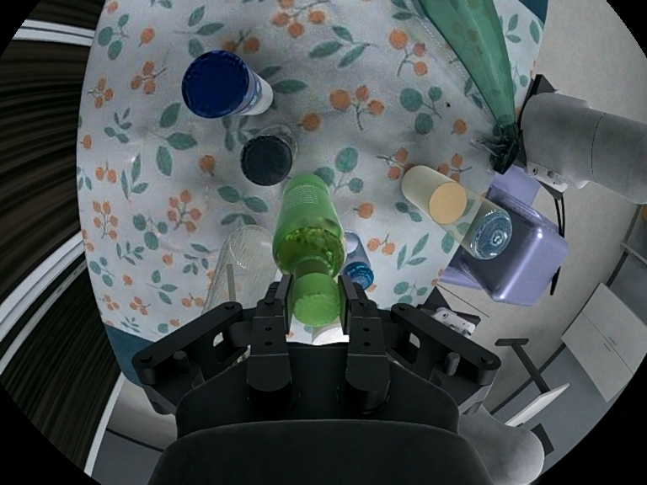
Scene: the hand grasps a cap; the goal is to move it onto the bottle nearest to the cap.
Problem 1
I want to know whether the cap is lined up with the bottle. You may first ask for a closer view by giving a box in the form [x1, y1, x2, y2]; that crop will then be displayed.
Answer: [260, 240, 360, 340]
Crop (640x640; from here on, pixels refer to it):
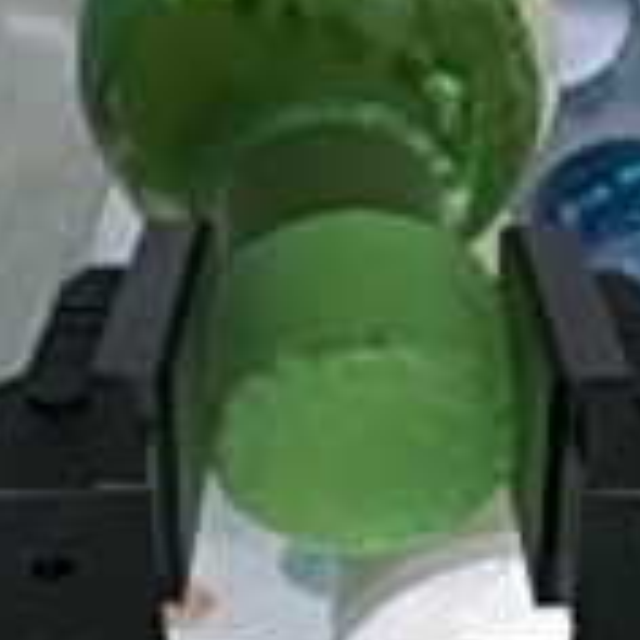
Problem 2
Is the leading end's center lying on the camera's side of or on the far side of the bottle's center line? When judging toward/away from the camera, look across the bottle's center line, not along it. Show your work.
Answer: Leading end at [355, 327], bottle at [337, 314]
Gap along the axis ≈ 8.0 mm
Pushed straight on, it lands at [351, 278]
Its miss has a component of 35.2 px towards the camera
Scale that way ≈ 7.48 px/mm
Offset = 35.2 / 7.48 = 4.7 mm
So: Camera's side
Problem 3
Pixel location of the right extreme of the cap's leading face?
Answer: [503, 316]
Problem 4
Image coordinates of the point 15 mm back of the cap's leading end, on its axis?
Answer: [362, 432]
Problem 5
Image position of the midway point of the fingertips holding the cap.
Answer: [359, 338]
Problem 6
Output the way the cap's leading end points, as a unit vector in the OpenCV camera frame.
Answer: [-0.06, -0.50, 0.87]
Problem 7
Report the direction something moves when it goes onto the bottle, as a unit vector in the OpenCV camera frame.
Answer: [-0.08, -0.48, 0.87]
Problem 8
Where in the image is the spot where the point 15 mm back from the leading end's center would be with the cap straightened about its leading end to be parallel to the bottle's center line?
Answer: [364, 430]
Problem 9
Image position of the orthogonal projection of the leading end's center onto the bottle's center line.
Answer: [341, 364]
